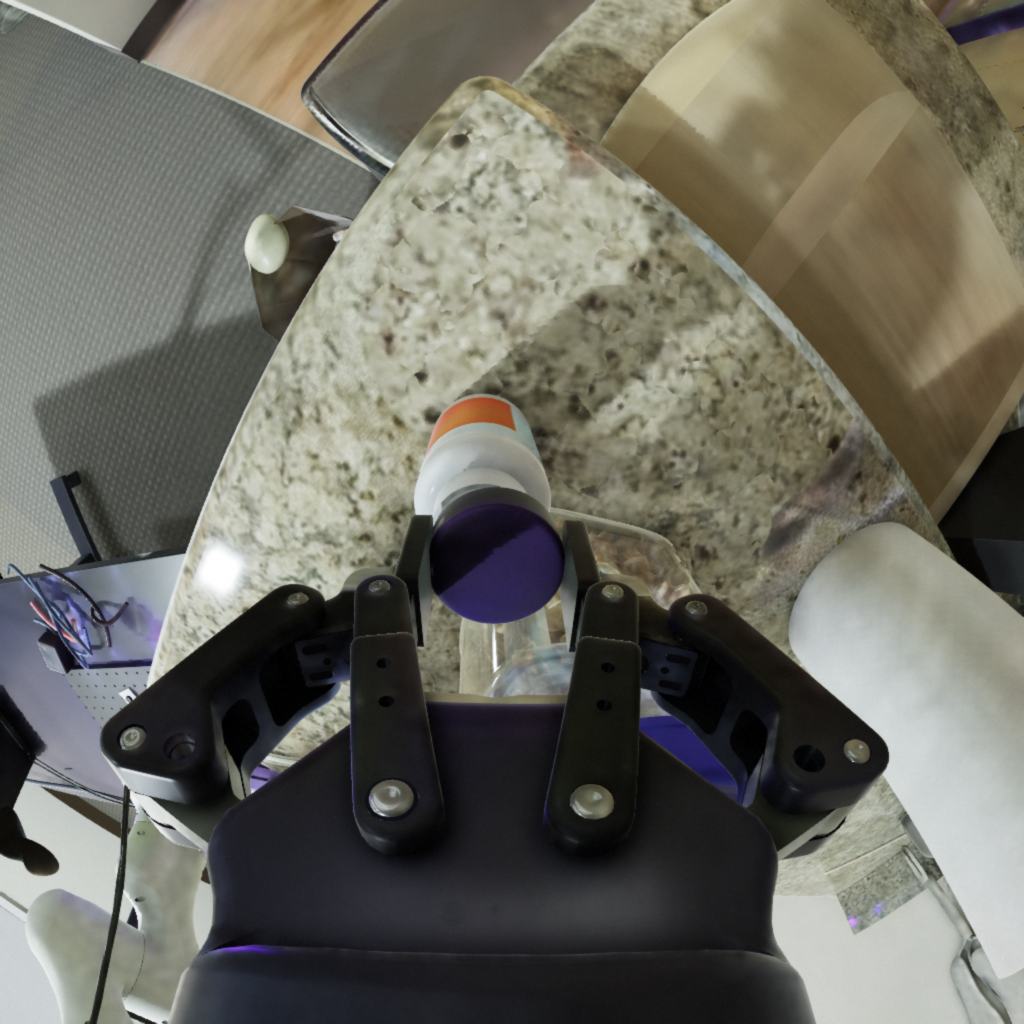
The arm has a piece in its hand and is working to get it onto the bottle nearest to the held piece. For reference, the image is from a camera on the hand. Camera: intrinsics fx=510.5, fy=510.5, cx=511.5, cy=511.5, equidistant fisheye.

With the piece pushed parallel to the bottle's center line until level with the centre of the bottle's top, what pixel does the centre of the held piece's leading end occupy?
(494, 532)
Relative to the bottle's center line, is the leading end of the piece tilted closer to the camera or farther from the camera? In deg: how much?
0°
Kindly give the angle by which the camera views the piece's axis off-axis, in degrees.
29
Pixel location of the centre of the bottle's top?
(482, 532)
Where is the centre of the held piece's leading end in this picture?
(494, 546)
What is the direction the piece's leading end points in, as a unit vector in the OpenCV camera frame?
[-0.07, -0.42, 0.91]
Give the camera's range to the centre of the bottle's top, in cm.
16.6 cm
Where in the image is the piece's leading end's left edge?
(430, 548)
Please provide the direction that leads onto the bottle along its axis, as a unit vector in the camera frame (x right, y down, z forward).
[-0.05, -0.42, 0.91]
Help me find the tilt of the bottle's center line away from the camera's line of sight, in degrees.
27
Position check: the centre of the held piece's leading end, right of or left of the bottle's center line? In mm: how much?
3.7 mm right
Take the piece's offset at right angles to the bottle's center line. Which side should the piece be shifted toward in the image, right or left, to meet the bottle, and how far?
Left, 3.7 mm
